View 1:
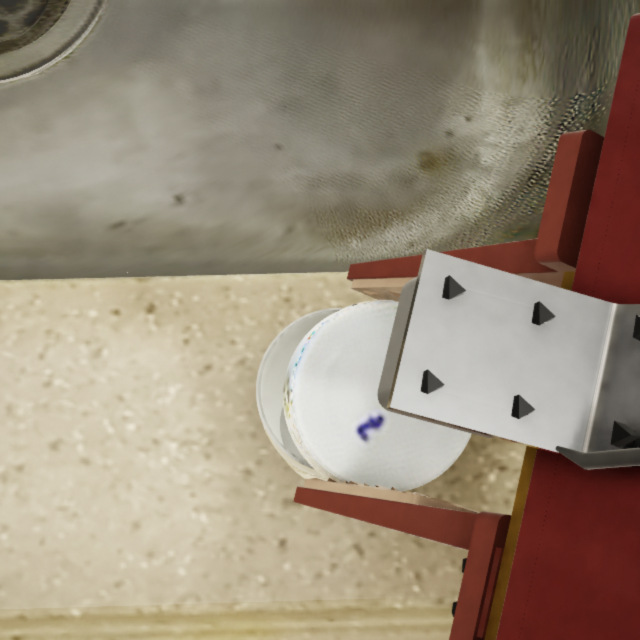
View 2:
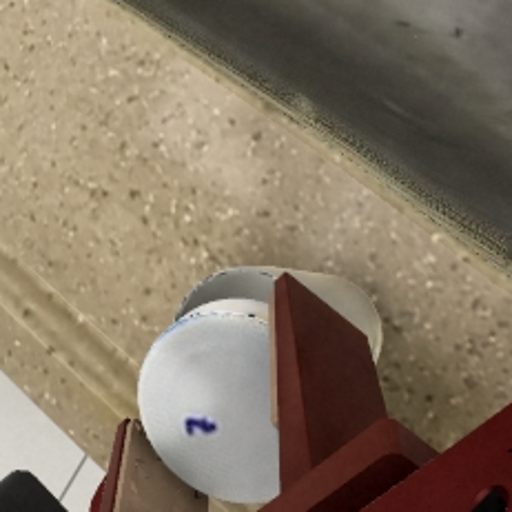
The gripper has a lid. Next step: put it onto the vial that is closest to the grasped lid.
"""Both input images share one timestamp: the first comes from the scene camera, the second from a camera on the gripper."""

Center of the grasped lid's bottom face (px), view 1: (376, 398)
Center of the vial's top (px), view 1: (340, 389)
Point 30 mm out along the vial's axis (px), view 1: (340, 362)
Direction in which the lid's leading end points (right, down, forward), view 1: [-0.20, 0.12, 0.97]
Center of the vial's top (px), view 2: (243, 354)
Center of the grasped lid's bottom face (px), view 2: (246, 395)
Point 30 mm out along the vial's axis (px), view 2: (175, 370)
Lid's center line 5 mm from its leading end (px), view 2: (238, 403)
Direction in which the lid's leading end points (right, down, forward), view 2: [0.30, -0.33, 0.89]
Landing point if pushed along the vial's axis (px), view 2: (261, 390)
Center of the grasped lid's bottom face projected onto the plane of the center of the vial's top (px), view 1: (375, 404)
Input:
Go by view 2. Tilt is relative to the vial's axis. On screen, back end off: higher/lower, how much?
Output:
Lower, 14°
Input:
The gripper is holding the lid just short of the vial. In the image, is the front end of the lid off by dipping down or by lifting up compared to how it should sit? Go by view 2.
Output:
up
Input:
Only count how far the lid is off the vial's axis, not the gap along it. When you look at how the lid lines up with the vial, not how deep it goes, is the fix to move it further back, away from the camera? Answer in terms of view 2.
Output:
Yes
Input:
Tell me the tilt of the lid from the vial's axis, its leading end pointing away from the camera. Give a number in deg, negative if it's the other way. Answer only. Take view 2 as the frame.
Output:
2
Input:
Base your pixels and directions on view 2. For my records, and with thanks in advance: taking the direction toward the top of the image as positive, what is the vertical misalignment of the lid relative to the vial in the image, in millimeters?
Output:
-9 mm
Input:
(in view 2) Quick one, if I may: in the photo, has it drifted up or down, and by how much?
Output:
Down, 9 mm
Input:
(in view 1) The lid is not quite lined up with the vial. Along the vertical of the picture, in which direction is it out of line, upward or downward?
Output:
Downward
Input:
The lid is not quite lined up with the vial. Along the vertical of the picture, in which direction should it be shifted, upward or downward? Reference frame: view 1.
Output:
Upward
